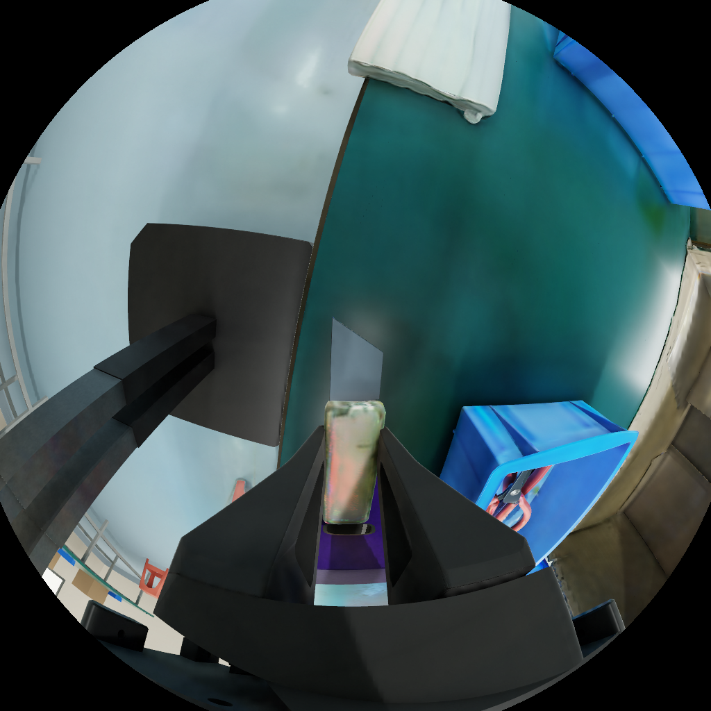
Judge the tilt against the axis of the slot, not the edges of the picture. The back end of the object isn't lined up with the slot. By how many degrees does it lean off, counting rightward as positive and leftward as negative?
-1.7°
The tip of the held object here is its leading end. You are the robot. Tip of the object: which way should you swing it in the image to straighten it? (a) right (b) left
b
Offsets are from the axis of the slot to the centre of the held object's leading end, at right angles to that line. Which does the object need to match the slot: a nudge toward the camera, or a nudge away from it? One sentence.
It needs a nudge toward the camera.
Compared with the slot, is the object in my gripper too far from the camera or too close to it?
It's too far from the camera.
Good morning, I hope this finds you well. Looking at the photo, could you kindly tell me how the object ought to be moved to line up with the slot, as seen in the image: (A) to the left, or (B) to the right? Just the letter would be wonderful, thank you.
B
